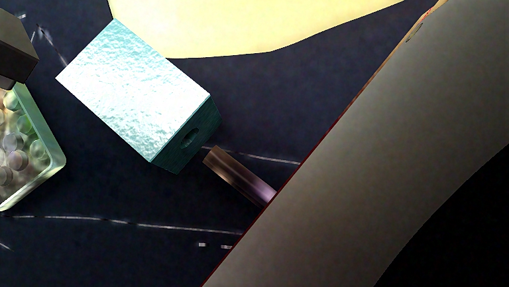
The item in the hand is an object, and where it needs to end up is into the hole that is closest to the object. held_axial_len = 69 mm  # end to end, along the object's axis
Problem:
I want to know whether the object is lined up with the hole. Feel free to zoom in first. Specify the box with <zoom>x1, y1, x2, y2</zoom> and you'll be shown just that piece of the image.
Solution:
<zoom>130, 110, 280, 260</zoom>
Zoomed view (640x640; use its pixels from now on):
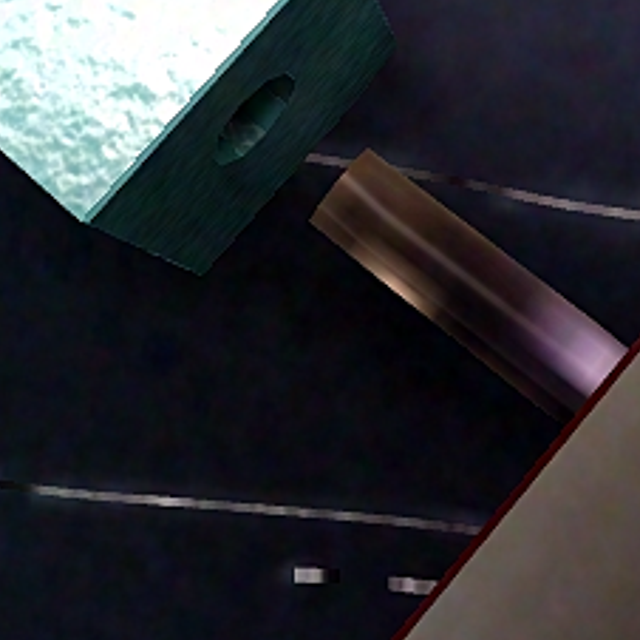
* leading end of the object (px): [339, 185]
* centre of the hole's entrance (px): [255, 119]
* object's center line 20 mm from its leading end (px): [483, 298]
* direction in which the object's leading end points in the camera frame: [-0.79, -0.62, 0.01]
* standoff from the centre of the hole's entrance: 14 mm
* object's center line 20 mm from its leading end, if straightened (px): [477, 303]
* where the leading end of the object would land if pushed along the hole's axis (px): [247, 107]

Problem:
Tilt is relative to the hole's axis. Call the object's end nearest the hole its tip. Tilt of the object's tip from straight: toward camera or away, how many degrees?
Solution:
Toward, 9°

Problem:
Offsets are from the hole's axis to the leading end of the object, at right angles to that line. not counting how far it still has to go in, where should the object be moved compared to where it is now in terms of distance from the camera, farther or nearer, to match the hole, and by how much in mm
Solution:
farther, 5 mm

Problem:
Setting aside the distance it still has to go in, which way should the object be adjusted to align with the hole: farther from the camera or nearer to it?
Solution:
Farther
